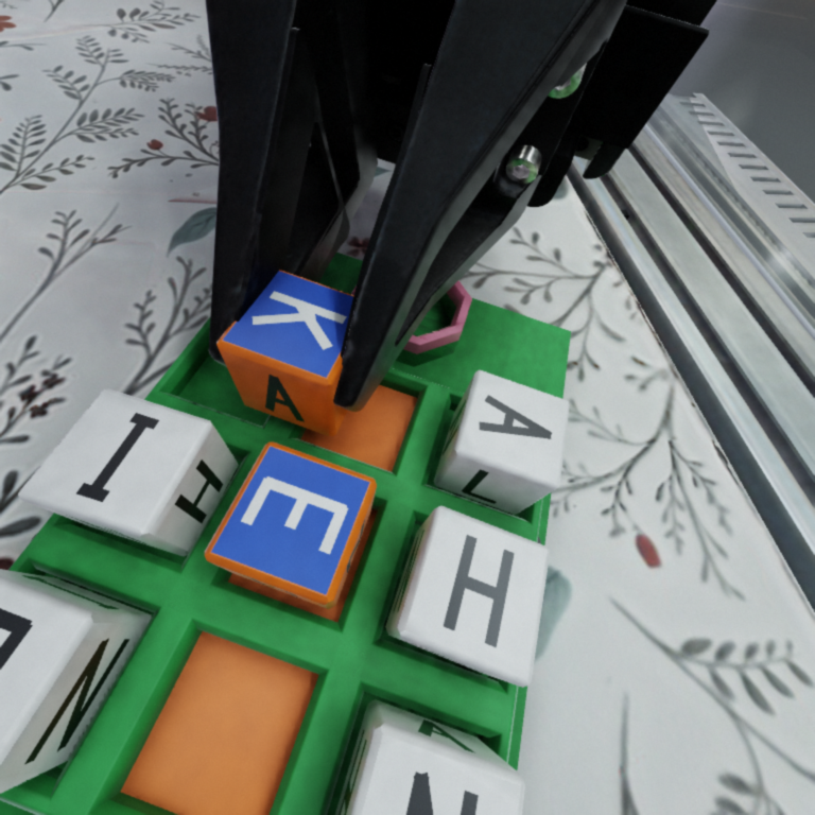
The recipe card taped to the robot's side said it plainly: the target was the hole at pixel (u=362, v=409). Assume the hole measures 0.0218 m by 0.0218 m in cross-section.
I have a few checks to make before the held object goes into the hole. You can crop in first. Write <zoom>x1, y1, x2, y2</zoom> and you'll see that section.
<zoom>80, 210, 460, 590</zoom>
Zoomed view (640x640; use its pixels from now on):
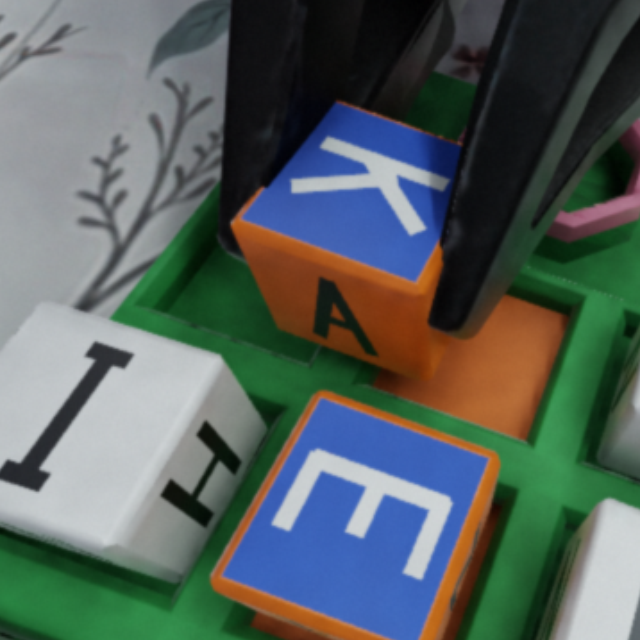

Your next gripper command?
Shift the held object 11.1 mm right and 3.7 mm towards the camera. Then guide it straight in.

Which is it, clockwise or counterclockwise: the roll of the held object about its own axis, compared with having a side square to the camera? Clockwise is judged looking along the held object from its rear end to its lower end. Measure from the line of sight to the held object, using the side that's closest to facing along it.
Clockwise
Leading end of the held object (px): (387, 293)
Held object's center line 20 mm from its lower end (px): (370, 184)
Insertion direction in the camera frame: [-0.14, 0.48, 0.86]
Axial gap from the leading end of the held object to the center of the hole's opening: 5.3 mm
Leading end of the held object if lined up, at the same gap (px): (478, 316)
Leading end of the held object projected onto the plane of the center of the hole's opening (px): (390, 314)
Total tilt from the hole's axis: 1°
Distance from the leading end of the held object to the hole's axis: 11.7 mm
